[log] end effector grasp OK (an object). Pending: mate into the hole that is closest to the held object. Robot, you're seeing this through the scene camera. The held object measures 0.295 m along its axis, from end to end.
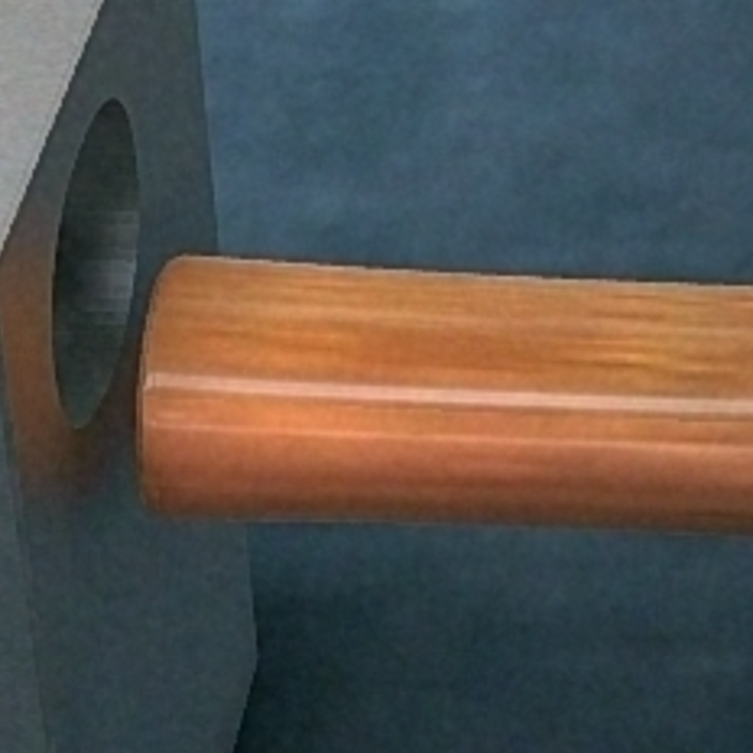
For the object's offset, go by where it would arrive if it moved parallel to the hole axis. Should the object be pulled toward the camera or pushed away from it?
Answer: pulled
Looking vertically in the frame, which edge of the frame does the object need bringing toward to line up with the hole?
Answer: The top edge
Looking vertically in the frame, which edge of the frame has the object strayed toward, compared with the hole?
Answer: The bottom edge
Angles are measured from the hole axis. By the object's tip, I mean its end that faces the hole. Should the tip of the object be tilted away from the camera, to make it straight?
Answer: Yes
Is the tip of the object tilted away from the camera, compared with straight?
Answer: No
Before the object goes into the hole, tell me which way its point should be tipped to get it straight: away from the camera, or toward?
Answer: Away
